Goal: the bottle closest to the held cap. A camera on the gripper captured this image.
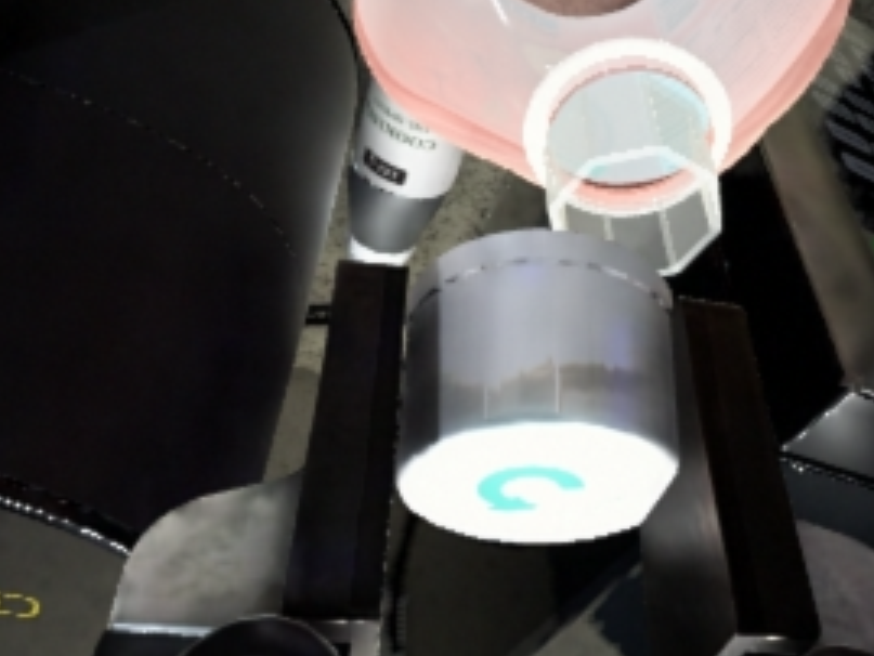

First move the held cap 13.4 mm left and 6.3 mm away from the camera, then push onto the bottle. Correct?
Not yet. That move goes the wrong way. Tilt the held cap's tail end 3° right and 7° towards the camera, pivoting on its leading end. Move the held cap 13.4 mm right and 6.3 mm away from the camera. Then push it straight on.

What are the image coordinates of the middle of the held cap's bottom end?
(541, 314)

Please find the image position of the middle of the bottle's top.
(635, 219)

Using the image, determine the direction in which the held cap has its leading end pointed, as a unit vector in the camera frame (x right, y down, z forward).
[-0.01, -0.83, 0.56]

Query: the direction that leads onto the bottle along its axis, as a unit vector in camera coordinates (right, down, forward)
[-0.05, -0.74, 0.67]

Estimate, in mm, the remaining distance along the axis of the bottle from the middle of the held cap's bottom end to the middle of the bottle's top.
22.2 mm

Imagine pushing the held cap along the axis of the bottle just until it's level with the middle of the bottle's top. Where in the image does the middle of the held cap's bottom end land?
(534, 196)

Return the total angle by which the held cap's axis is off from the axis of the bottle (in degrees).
8°
